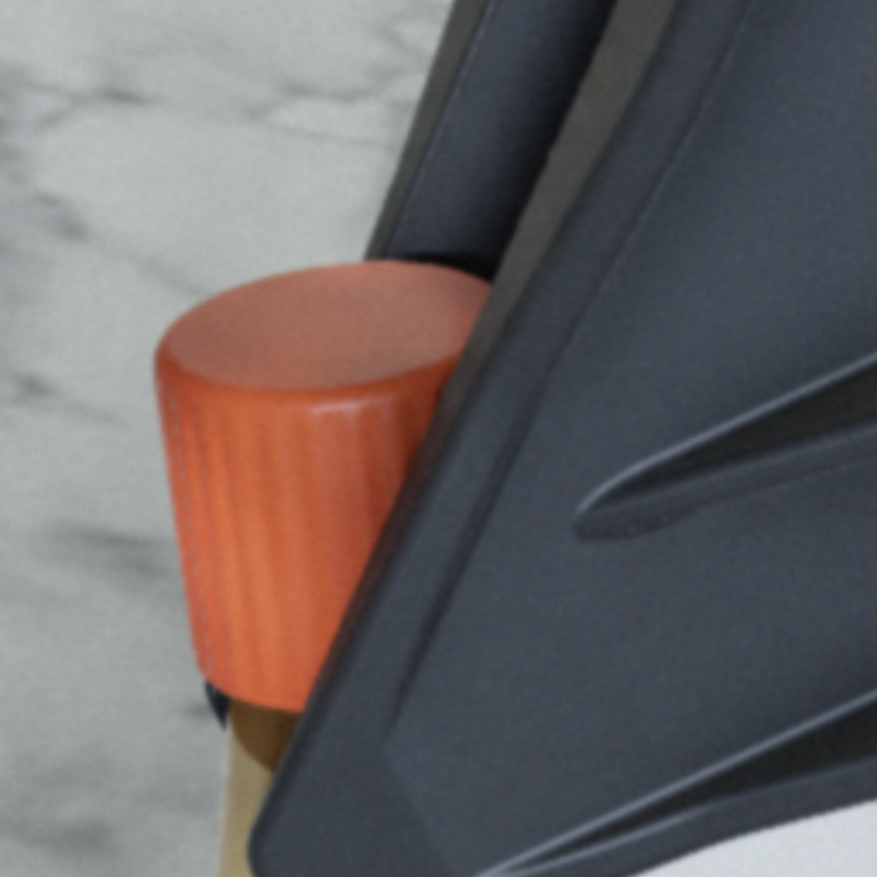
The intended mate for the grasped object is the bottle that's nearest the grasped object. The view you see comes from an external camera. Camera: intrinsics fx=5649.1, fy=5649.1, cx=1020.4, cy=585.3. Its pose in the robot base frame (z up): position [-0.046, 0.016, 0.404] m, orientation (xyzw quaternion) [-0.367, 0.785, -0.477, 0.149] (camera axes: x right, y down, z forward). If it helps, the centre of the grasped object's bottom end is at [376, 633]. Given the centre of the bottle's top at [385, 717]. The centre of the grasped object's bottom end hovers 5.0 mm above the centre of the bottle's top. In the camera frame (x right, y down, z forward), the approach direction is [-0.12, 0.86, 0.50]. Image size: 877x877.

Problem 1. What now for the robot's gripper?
Tilt the grasped object's upper end 11° right and 6° to the near side, pivoting on its lower end. Move the grasped object 1.0 mm right and 2.1 mm to the near side. Then slide it straight on.
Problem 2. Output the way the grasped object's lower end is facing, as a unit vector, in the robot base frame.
[-0.20, -0.08, -0.98]
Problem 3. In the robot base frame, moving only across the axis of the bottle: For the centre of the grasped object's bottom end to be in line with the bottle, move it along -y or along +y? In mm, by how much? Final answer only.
+y, 0.6 mm
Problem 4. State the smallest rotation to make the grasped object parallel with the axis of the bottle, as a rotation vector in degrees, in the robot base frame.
[5, -12, 0]
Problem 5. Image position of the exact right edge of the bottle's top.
[543, 727]
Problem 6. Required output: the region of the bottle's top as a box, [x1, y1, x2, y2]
[228, 635, 541, 802]
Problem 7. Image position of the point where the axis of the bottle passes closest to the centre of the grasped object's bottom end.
[390, 651]
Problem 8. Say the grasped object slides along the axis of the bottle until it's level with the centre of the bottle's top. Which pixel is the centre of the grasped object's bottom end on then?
[372, 699]
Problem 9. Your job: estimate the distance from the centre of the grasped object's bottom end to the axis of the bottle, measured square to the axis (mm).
2.3 mm
